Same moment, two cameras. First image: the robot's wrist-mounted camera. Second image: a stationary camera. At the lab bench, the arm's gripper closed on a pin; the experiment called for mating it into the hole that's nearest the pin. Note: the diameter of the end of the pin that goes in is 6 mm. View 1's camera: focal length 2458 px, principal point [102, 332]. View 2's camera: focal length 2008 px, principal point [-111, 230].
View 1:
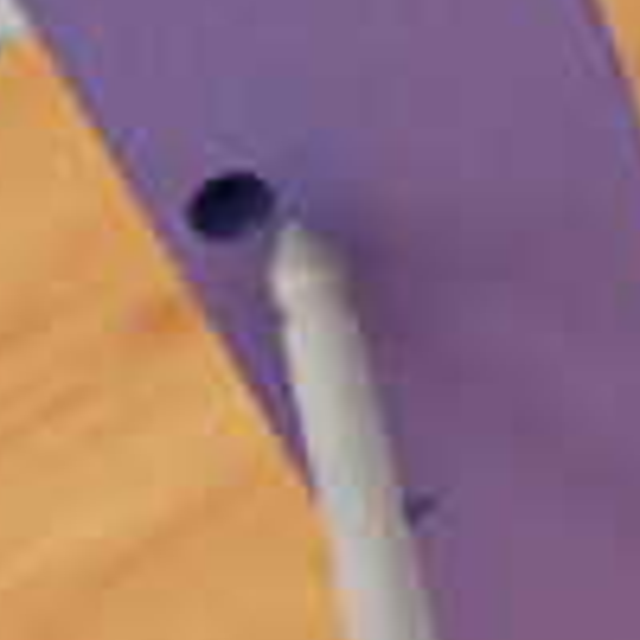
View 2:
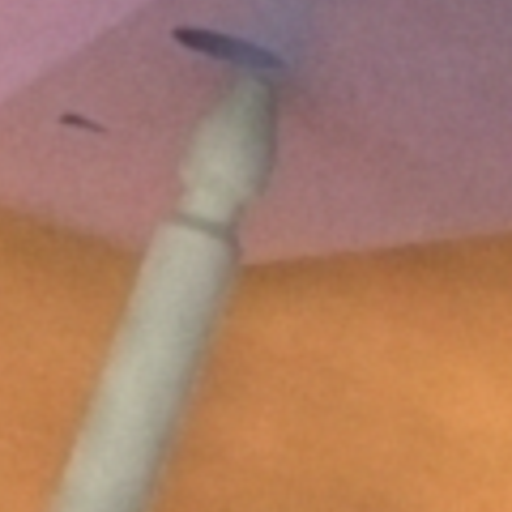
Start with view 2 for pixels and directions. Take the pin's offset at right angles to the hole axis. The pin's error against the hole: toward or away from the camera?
Away

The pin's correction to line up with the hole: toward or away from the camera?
Toward

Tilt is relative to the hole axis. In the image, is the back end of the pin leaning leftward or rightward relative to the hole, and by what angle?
Leftward, 3°

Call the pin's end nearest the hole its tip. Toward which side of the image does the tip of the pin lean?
Right

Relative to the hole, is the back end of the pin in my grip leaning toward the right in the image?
No

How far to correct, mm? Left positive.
2.7 mm

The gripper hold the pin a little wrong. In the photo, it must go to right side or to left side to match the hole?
Left side

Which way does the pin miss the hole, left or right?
right
